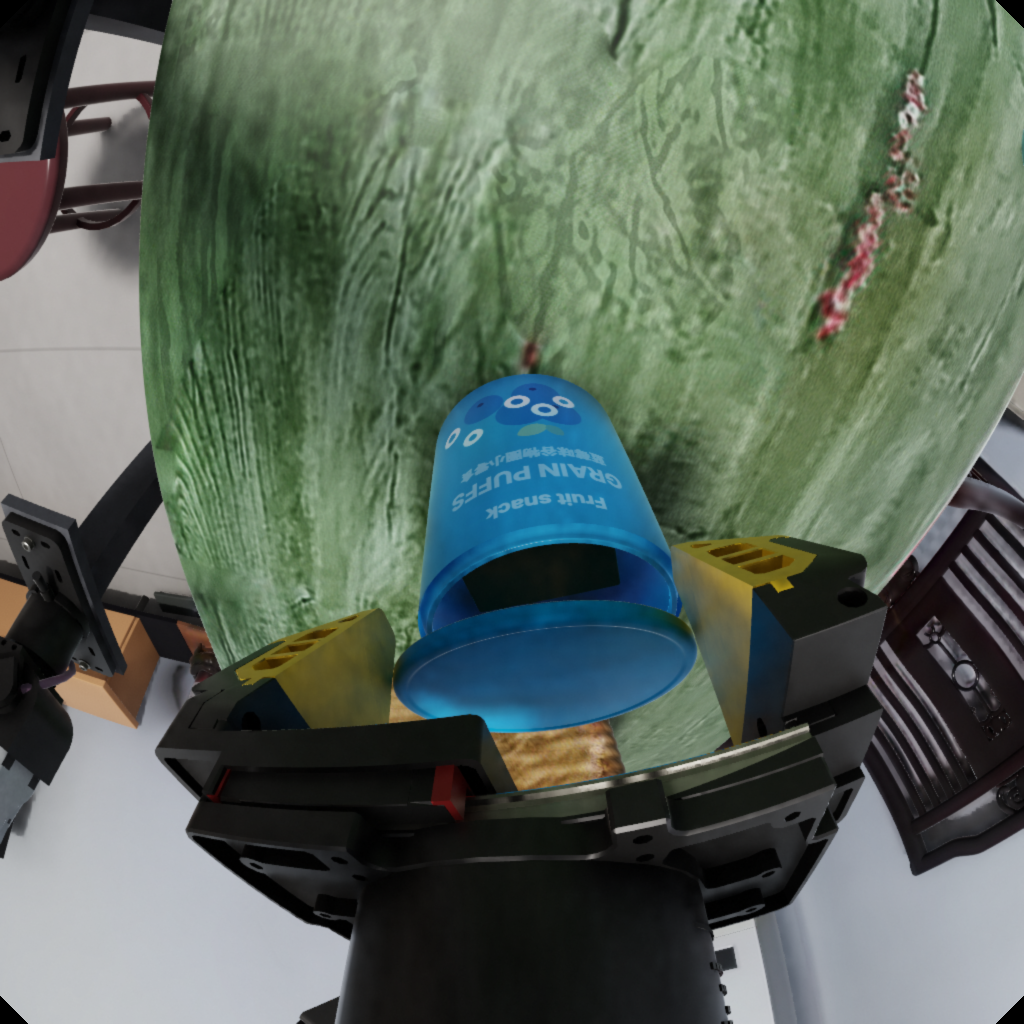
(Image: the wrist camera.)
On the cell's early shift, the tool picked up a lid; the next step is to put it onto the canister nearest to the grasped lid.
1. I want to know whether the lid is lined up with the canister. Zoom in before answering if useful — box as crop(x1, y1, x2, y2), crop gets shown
crop(250, 450, 720, 920)
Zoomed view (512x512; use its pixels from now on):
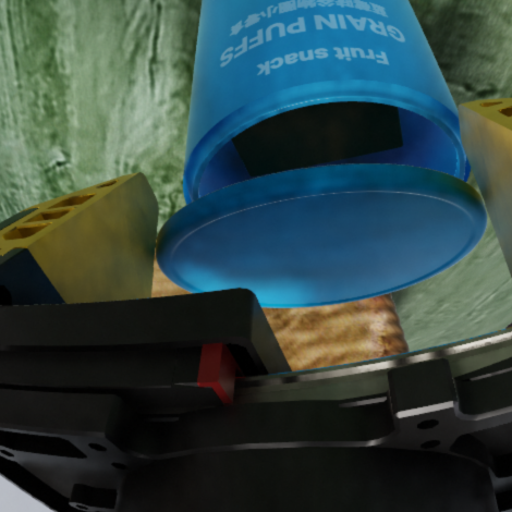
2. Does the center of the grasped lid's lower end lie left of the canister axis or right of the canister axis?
left
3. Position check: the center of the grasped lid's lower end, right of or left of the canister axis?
left
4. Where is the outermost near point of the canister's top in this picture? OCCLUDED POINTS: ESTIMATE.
(319, 98)
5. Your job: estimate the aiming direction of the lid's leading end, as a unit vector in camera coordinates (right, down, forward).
[-0.07, -0.75, 0.66]
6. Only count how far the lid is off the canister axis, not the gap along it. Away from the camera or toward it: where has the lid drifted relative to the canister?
Away from it
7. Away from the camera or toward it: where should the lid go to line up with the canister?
Toward it
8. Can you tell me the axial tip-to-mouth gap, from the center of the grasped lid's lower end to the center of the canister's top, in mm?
16.8 mm
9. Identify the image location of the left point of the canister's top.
(196, 215)
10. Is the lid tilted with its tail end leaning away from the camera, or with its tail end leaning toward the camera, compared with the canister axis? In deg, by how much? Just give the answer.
away, 9°
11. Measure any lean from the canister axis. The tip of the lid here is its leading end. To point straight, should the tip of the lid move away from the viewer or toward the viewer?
away
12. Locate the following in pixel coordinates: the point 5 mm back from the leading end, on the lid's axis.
(324, 262)
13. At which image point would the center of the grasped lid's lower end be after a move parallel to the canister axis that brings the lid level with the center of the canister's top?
(317, 203)
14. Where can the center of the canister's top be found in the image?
(332, 198)
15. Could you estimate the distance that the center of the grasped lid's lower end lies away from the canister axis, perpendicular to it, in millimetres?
5.3 mm
